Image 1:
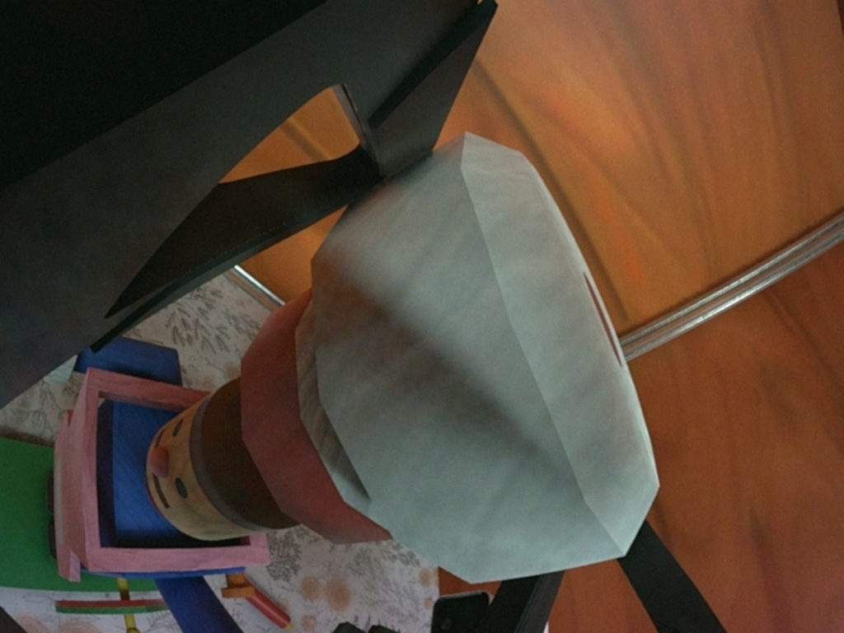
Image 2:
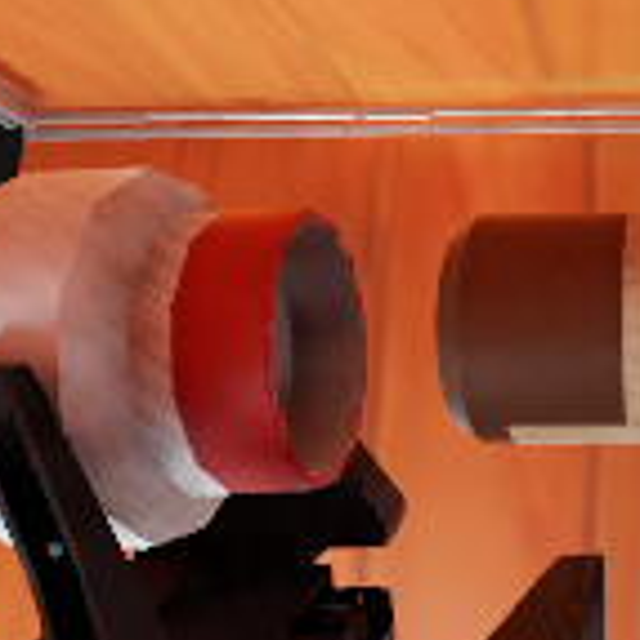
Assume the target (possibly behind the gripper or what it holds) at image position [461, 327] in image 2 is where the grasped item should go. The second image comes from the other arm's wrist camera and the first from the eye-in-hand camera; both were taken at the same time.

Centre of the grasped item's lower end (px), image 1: (342, 419)
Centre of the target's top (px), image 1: (280, 446)
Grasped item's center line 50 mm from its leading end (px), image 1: (551, 340)
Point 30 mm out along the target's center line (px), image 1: (357, 413)
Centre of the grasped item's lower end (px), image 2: (323, 347)
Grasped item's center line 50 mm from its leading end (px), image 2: (78, 359)
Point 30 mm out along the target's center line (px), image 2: (314, 328)
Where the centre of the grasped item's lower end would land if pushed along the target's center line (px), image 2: (465, 346)
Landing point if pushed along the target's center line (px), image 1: (268, 450)
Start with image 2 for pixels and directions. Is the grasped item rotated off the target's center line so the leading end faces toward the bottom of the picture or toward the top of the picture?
Up
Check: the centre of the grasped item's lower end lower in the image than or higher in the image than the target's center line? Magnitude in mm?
Lower, 3.9 mm
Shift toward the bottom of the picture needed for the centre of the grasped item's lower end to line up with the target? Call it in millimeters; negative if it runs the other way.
-3.9
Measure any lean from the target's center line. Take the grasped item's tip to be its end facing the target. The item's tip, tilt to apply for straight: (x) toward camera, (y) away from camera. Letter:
x
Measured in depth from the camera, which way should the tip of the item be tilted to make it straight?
Toward the camera
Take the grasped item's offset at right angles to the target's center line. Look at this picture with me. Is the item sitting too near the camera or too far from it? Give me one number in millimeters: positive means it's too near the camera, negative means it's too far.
-3.0 mm
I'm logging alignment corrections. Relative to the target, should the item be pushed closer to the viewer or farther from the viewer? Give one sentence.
It should be pushed closer to the viewer.
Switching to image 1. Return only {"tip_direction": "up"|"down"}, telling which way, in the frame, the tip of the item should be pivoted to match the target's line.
{"tip_direction": "down"}
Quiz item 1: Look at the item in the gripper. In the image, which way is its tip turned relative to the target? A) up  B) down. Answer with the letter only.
A
